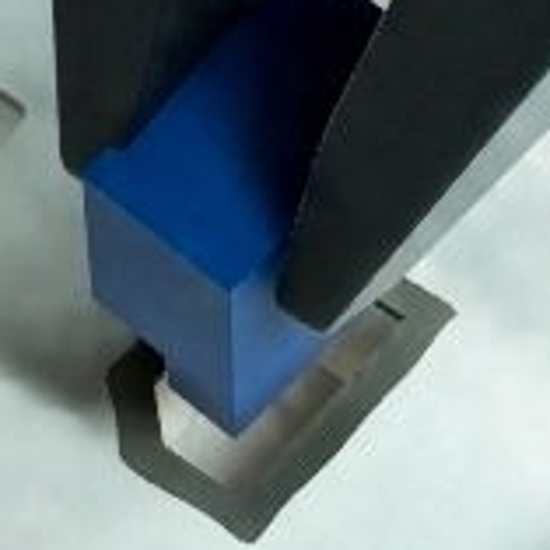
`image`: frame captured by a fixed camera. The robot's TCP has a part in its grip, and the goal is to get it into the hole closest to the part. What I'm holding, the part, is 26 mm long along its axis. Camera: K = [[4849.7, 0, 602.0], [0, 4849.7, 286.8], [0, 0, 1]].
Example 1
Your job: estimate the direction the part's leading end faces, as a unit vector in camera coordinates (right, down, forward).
[-0.06, 0.46, 0.89]
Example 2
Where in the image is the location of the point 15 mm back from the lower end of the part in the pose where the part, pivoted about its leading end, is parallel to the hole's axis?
[293, 187]
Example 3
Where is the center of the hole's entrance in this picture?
[264, 367]
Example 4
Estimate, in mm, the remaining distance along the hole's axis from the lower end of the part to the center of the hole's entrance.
6.4 mm
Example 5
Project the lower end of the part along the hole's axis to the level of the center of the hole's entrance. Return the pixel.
[265, 372]
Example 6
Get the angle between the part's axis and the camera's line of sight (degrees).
27
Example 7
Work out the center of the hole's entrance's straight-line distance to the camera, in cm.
32.4 cm
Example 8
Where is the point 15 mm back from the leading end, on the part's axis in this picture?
[274, 210]
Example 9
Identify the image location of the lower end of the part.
[273, 319]
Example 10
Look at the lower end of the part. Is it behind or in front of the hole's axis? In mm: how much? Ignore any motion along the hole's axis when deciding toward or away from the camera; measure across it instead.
0.4 mm in front
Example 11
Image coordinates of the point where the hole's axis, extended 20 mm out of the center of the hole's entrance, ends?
[289, 195]
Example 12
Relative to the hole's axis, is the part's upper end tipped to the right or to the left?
left
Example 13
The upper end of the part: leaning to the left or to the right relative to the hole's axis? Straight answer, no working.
left
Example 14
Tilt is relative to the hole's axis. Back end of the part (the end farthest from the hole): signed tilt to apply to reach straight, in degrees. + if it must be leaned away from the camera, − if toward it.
7°
